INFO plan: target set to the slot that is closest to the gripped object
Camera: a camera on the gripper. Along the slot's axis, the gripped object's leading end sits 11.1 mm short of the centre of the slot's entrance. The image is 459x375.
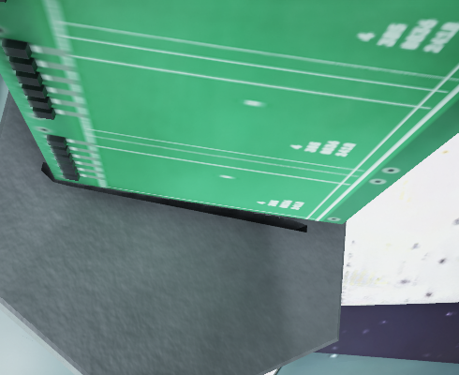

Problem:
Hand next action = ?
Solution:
Tilt the gripped object's back end 15 degrees right and 3 degrees down in the image, pivoting on its leading end. Shift the gripped object 0.001 m left and 0.003 m up in the image. Then guide it straight in.

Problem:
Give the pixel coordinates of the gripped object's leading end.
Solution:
(197, 200)

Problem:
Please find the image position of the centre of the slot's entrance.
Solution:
(181, 198)

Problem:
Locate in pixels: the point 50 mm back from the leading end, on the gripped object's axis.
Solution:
(215, 126)

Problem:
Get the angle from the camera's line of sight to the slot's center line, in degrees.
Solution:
22 degrees

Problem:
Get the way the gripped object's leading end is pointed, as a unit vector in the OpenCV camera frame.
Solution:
[-0.01, 0.31, 0.95]

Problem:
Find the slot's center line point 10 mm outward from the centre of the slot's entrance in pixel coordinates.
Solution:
(192, 190)

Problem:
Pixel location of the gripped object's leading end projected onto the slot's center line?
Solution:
(193, 189)

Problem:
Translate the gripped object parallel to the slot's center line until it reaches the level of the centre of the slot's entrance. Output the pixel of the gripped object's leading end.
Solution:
(185, 208)
